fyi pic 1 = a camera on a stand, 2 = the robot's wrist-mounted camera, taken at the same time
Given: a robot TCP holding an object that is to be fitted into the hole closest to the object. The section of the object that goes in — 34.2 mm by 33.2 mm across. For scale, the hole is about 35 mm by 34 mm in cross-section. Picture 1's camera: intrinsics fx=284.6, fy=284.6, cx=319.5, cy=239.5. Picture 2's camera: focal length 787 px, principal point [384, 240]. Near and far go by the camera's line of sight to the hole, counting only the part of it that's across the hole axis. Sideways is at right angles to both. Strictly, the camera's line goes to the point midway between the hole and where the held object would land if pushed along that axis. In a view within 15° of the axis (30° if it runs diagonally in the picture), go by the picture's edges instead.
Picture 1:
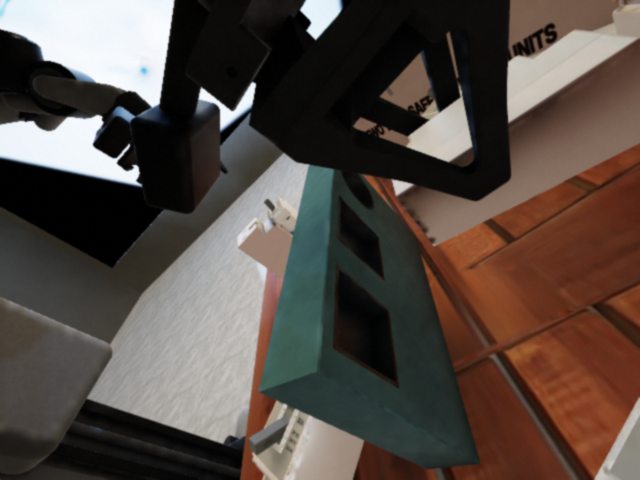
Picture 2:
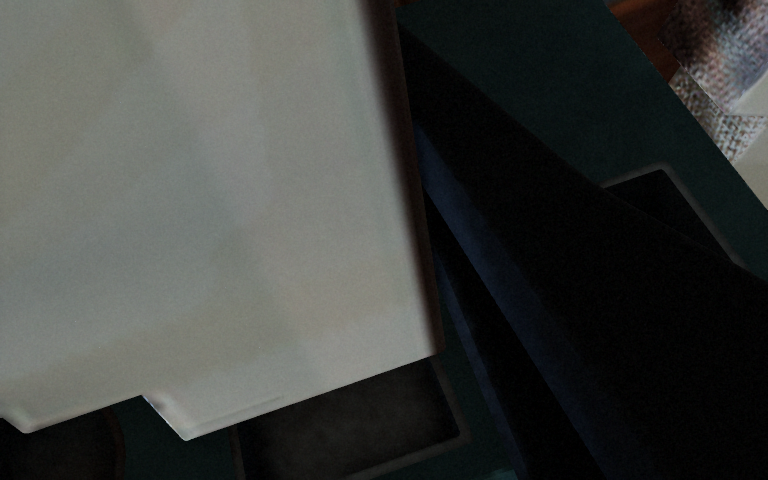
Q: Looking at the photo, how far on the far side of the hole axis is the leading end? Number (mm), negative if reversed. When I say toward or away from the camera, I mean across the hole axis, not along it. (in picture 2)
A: -1.9

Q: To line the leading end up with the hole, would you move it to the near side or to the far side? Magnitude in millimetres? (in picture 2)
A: far side, 1.9 mm

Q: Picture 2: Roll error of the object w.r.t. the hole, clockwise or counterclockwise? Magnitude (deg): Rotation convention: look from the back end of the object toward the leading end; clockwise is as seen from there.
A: 0°
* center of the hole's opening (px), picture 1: [361, 237]
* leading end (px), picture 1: [409, 204]
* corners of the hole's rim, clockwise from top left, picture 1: [340, 198], [377, 236], [382, 278], [339, 238]
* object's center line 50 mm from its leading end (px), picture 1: [520, 138]
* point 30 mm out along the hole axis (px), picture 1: [410, 207]
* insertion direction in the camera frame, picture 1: [-0.74, 0.48, 0.48]
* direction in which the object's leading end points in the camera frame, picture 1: [-0.74, 0.47, 0.48]
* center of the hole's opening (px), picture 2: [328, 374]
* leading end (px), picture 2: [287, 288]
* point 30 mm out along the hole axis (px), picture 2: [284, 279]
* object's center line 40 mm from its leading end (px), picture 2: [185, 63]
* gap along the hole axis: 30.3 mm
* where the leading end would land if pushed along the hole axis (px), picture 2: [331, 384]
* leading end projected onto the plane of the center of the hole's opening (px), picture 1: [358, 235]
